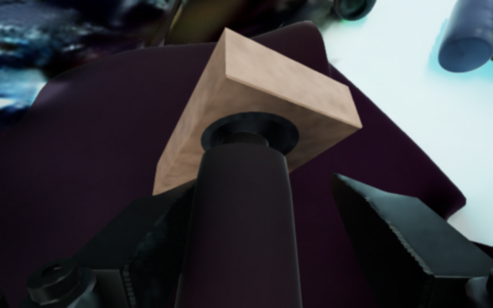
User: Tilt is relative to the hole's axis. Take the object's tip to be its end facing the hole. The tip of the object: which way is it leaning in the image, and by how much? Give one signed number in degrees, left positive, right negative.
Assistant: -4°
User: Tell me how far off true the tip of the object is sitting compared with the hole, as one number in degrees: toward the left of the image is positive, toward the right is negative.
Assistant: -4°
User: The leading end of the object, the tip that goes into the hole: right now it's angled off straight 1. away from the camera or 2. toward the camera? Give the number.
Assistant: 2
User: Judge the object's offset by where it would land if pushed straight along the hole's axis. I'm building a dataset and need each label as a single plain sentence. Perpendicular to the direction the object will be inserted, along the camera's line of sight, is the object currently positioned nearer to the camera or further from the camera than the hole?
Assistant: It is positioned nearer to the camera.
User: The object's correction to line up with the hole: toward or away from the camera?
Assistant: Away
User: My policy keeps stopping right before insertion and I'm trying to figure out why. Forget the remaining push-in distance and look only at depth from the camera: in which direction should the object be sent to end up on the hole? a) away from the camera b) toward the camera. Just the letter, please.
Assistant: a
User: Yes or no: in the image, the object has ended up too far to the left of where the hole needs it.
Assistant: Yes
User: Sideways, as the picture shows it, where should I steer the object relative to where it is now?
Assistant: Further right
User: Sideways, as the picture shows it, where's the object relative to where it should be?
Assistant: Too far left
